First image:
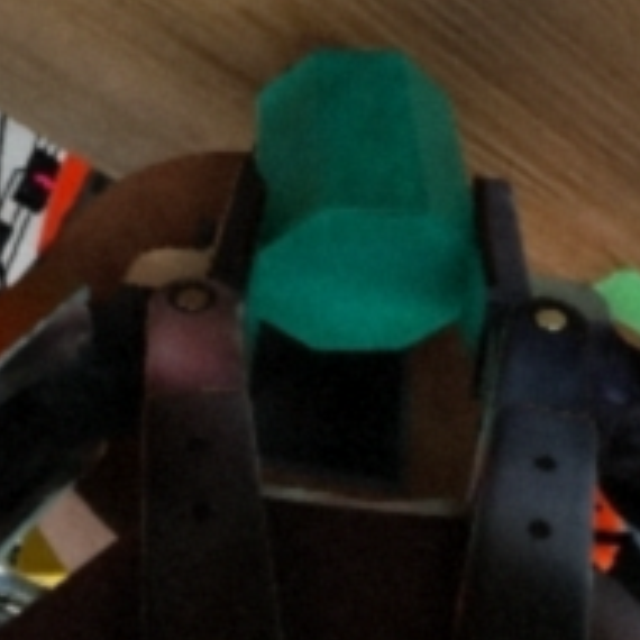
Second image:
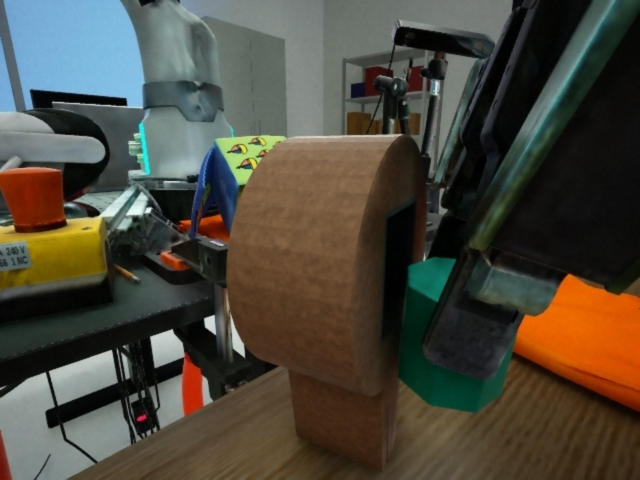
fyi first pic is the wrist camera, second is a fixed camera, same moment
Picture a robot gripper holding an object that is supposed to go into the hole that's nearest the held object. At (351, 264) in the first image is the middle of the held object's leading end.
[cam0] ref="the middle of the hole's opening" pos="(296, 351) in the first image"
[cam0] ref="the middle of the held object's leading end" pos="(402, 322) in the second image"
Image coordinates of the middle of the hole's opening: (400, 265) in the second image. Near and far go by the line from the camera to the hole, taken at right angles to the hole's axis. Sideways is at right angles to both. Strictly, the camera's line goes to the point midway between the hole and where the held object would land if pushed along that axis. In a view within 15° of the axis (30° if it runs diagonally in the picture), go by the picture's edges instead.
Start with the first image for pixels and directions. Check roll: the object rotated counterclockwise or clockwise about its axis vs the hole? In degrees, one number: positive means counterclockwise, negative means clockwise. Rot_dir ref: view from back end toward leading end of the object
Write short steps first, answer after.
Across its leading end, its midline runs from (304, 263) to (397, 264)
Matched to the hole, that would run from (304, 259) to (397, 269)
So it's rolled about 7° counterclockwise
Answer: 7
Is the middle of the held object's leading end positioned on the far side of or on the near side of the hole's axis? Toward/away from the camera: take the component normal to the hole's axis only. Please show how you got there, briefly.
The first image: leading end at (351, 264), hole at (296, 351)
The second image: leading end at (402, 322), hole at (400, 265)
Let g be the gap along the axis, d the offset away from the first image's camera, and s the offset to the right in the first image
s ≈ 0.2 mm
In the first image it looks 20.1 mm out along the axis: 0.56 g + 0.83 d = 20.1
In the second image it looks 3.8 mm out along the axis: 0.97 g - 0.23 s = 3.8
Solving: g = 4.0 mm, d = 21.5 mm
Answer: Far side
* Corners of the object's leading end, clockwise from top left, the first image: (302, 189), (388, 191), (408, 350), (306, 350)
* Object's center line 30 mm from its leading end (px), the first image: (365, 153)
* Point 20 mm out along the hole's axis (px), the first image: (332, 293)
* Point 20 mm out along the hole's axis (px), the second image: (454, 273)
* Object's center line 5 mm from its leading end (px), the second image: (416, 323)
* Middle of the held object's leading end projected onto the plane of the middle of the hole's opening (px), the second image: (392, 319)
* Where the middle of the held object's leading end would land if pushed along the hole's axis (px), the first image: (344, 275)
